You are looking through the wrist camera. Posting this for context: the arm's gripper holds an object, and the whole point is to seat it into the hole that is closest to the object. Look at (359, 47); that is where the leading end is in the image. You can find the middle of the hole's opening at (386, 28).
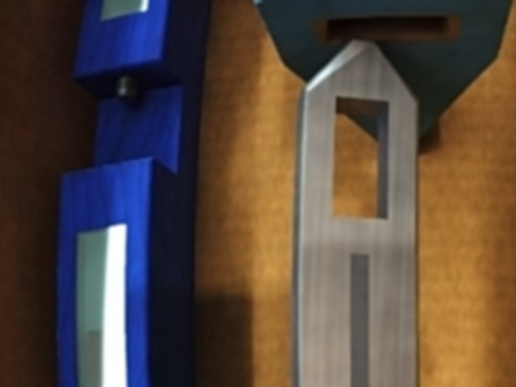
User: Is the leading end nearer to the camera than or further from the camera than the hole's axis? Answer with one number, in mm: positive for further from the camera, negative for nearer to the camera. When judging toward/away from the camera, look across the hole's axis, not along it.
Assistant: 5.3

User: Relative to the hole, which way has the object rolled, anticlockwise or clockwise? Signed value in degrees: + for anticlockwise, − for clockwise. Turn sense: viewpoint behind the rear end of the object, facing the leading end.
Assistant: -18

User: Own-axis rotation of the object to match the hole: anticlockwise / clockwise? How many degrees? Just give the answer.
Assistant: 18 degrees anticlockwise

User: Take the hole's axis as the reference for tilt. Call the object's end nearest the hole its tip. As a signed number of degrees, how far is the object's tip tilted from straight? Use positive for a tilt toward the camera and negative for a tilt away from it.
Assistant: -2°

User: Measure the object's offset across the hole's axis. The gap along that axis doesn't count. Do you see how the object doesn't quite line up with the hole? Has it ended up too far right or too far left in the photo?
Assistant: It's ended up too far left.

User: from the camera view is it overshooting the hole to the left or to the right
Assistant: to the left
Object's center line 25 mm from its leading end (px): (356, 172)
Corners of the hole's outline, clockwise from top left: (320, 20), (451, 16), (448, 39), (327, 43)
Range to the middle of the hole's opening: 11.4 cm
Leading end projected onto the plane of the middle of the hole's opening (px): (359, 43)
